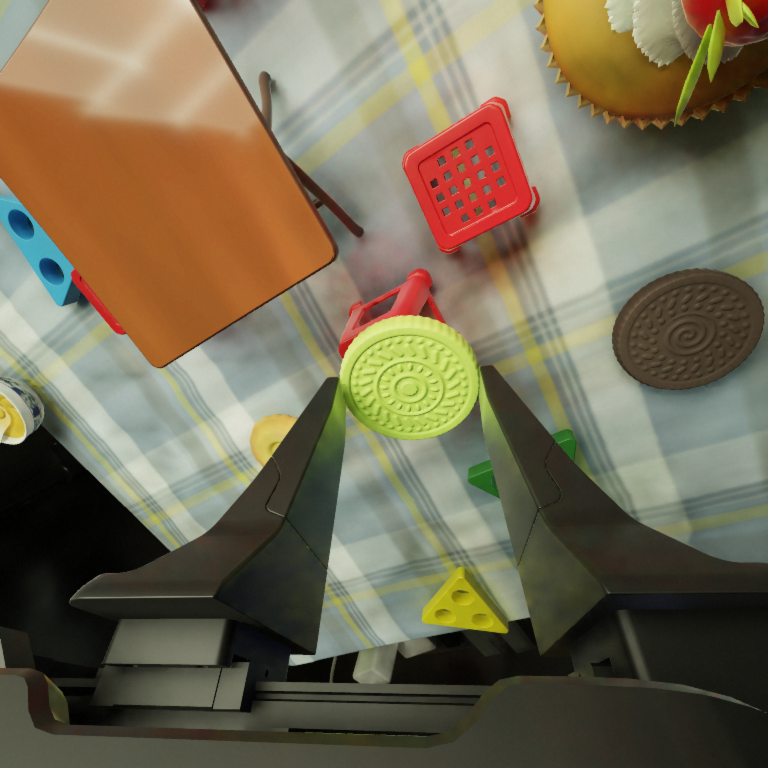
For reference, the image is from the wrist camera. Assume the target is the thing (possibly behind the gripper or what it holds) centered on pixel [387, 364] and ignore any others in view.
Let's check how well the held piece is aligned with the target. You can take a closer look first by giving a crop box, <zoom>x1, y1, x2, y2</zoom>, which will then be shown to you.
<zoom>300, 230, 570, 500</zoom>
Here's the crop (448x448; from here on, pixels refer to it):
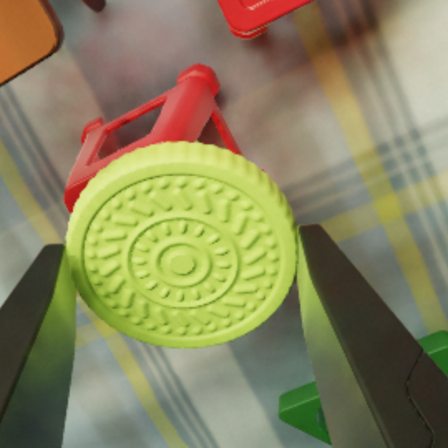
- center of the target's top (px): [145, 222]
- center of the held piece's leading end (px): [181, 242]
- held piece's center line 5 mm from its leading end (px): [181, 257]
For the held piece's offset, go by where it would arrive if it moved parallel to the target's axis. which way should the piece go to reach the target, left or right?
left
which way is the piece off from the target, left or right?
right
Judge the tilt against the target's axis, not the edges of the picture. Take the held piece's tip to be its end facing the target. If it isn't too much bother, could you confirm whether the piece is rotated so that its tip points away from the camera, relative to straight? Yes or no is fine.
No
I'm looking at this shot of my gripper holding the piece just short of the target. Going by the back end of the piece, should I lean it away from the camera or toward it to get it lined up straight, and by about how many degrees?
Toward the camera, 5°
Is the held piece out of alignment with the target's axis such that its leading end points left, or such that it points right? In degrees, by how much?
left, 11°
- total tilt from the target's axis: 12°
